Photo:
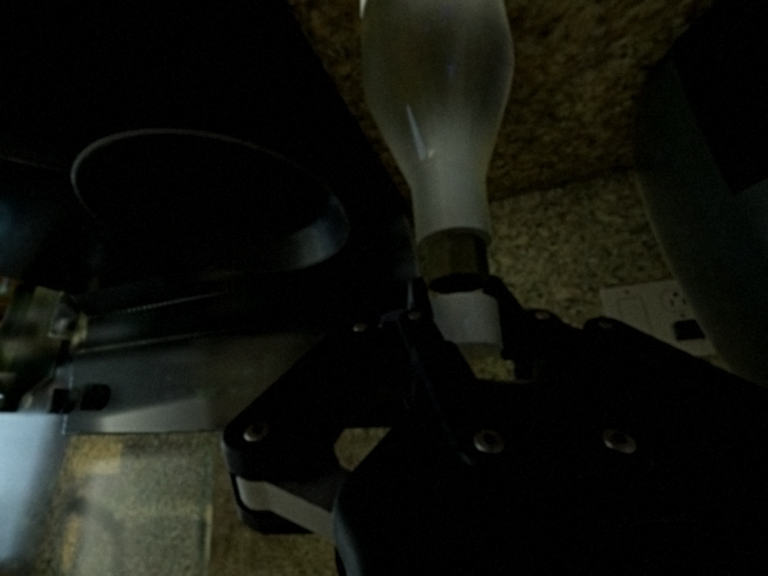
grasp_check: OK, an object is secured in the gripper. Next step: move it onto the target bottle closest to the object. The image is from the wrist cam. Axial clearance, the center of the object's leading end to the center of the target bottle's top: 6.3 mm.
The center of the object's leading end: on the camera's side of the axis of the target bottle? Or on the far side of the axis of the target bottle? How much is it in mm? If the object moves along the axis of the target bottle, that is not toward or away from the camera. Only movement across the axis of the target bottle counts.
far side, 11 mm

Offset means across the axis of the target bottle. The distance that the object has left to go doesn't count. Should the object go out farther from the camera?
No

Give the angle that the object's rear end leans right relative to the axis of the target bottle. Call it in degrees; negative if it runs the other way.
0.0

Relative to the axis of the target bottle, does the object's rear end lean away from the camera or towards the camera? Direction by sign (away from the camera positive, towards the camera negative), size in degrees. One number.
-4.5
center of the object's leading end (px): (459, 307)
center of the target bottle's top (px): (458, 284)
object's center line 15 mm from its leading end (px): (463, 342)
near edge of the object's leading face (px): (458, 293)
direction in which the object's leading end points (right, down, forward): [-0.01, -0.90, 0.43]
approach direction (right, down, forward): [-0.03, -0.93, 0.36]
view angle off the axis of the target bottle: 69.1 degrees
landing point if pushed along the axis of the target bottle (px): (458, 293)
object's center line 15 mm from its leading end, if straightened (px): (463, 342)
